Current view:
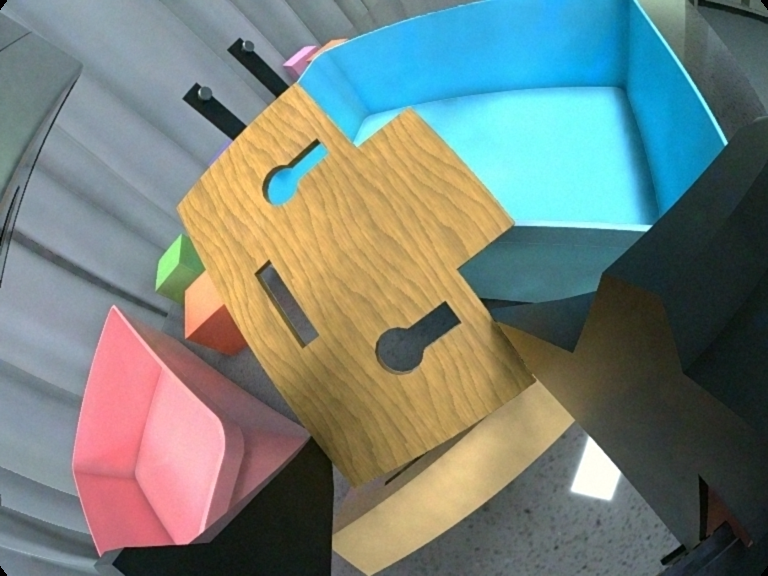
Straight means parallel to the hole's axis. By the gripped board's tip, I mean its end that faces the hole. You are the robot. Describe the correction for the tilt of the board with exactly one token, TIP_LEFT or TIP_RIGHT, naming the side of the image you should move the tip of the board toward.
TIP_RIGHT
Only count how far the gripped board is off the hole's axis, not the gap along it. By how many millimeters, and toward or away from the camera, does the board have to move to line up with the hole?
31.8 mm away from the camera.
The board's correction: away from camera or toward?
Away from the camera.
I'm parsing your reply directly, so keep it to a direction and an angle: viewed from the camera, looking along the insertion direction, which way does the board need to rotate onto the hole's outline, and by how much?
counterclockwise 7°
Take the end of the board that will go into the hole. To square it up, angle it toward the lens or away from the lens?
Toward the lens
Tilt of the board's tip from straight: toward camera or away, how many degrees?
Away, 2°
